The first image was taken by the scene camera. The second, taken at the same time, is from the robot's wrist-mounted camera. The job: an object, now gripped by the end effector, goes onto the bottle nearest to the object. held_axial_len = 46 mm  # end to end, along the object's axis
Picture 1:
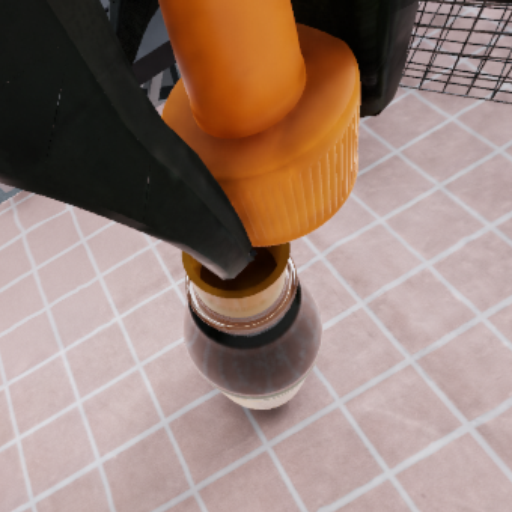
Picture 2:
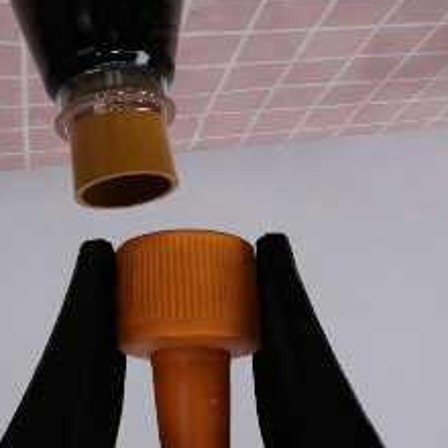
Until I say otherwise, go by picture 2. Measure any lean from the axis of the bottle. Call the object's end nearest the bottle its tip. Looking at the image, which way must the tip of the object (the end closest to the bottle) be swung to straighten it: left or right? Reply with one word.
left

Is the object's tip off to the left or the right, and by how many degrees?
The right, 8°

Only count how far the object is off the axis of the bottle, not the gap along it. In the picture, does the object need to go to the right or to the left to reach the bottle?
It needs to go to the left.

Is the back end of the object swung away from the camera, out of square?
No

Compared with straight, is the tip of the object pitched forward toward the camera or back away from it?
The tip is pitched back away from the camera.

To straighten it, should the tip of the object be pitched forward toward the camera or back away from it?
The tip should be pitched forward toward the camera.
